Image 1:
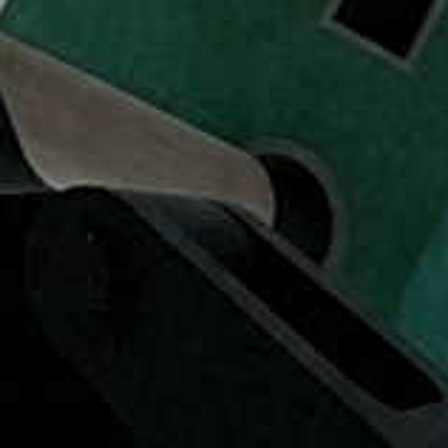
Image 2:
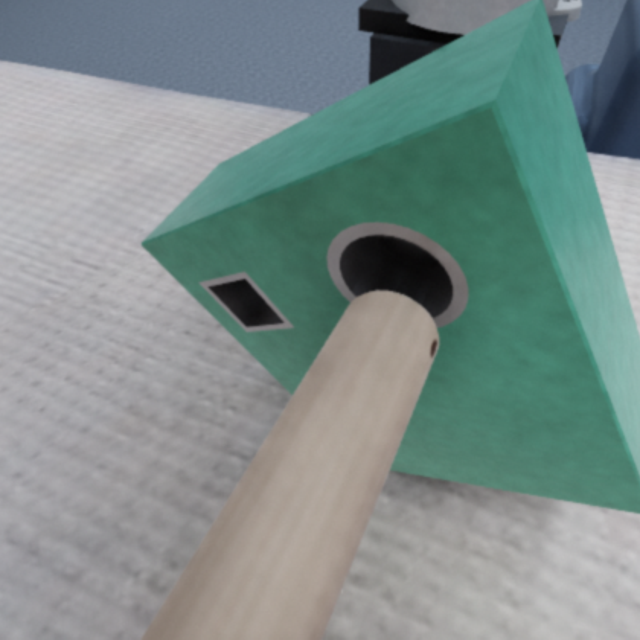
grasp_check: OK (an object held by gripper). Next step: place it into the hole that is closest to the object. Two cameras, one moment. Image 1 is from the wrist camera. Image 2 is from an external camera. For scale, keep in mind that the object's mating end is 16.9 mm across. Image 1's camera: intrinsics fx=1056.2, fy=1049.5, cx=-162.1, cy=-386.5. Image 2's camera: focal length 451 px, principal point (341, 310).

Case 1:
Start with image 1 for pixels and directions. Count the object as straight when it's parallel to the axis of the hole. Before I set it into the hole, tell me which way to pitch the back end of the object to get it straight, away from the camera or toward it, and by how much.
Away from the camera by 5°
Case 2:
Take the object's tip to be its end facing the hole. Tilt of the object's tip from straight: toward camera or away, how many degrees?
Away, 5°
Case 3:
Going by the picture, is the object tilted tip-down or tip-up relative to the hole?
tip-up
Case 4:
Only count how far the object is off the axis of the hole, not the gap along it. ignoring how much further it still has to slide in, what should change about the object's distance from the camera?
make it closer
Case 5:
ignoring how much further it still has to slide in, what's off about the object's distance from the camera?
it's too far
